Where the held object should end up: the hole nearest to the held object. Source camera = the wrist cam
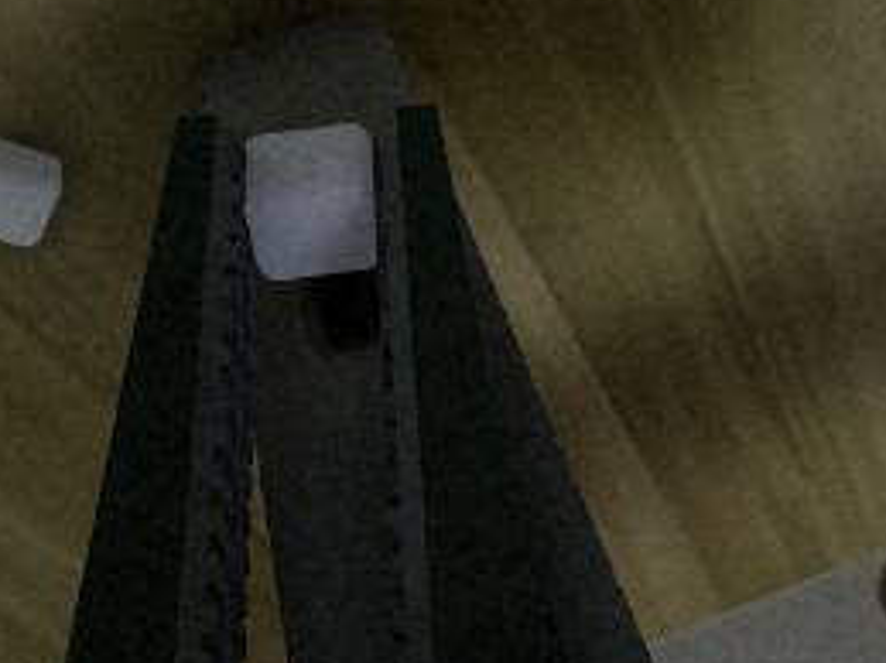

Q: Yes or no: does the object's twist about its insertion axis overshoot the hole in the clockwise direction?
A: Yes

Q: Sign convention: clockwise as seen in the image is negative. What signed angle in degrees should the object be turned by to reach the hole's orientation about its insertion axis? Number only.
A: 5

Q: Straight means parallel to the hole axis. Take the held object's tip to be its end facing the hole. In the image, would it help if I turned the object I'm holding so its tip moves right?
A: Yes

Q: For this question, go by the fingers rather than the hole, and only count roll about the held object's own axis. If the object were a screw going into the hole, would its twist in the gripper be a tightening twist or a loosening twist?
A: It would be a loosening twist of 6 degrees.

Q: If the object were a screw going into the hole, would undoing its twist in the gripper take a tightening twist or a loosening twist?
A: It would take a tightening twist of 6 degrees.

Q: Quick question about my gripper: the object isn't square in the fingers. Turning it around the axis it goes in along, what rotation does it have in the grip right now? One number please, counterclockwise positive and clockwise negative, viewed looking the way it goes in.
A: 6°

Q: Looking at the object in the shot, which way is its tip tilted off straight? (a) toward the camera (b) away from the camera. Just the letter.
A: b

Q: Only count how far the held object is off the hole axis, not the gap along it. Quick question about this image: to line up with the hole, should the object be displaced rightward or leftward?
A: It should be displaced rightward.
